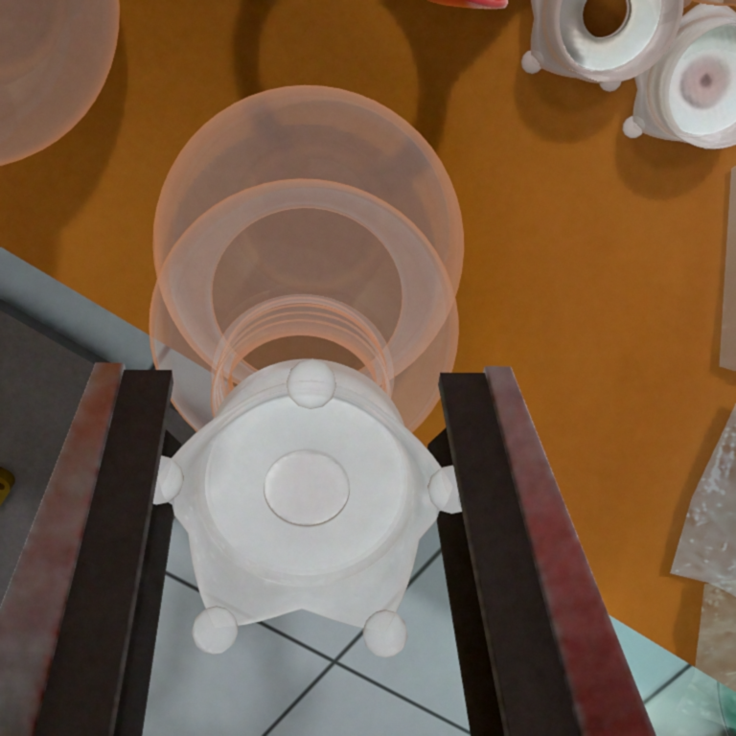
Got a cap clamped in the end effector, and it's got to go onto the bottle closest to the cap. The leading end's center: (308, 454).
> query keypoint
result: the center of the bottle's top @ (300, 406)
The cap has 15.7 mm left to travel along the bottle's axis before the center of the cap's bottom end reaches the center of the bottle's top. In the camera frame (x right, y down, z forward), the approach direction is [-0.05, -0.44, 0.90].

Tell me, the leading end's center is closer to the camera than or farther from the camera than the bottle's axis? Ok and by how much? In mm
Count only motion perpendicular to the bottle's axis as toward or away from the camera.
1.9 mm farther

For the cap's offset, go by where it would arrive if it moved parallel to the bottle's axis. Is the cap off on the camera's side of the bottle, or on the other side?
the other side

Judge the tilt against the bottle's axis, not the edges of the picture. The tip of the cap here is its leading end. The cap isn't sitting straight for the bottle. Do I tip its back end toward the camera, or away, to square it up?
Away

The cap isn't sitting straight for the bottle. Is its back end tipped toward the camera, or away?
Toward

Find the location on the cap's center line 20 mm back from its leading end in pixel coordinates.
(306, 502)

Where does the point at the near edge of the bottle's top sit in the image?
(304, 324)

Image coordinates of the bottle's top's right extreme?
(388, 410)

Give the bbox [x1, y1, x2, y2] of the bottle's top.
[211, 327, 387, 479]

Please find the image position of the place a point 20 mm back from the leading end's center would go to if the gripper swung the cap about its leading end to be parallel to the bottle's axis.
(305, 518)

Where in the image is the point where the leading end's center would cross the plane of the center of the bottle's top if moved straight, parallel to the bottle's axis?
(309, 414)
